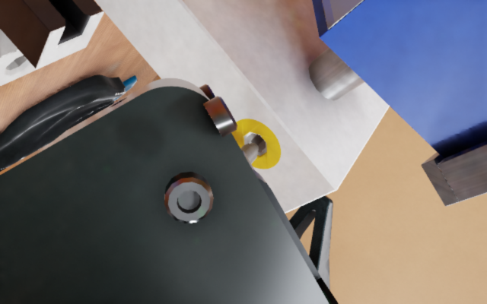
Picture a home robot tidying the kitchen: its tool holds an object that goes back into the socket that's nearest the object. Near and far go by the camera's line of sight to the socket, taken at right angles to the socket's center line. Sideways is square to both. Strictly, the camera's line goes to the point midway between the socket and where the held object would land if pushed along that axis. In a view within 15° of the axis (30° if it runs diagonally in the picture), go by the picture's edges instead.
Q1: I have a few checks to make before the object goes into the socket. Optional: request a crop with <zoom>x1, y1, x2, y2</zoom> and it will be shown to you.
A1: <zoom>200, 110, 300, 210</zoom>
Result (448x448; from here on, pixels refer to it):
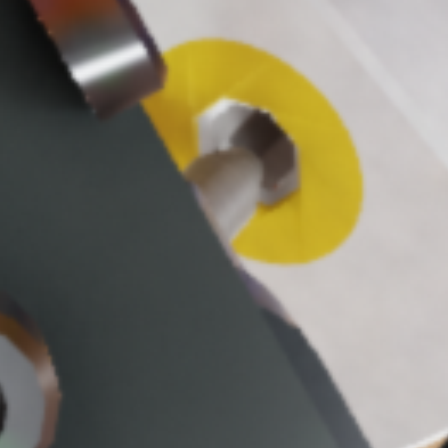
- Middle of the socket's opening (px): [246, 154]
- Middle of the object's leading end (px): [245, 163]
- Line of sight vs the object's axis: 44°
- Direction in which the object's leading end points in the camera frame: [0.49, -0.52, 0.70]
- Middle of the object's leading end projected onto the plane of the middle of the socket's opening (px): [250, 158]
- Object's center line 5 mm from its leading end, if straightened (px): [219, 190]
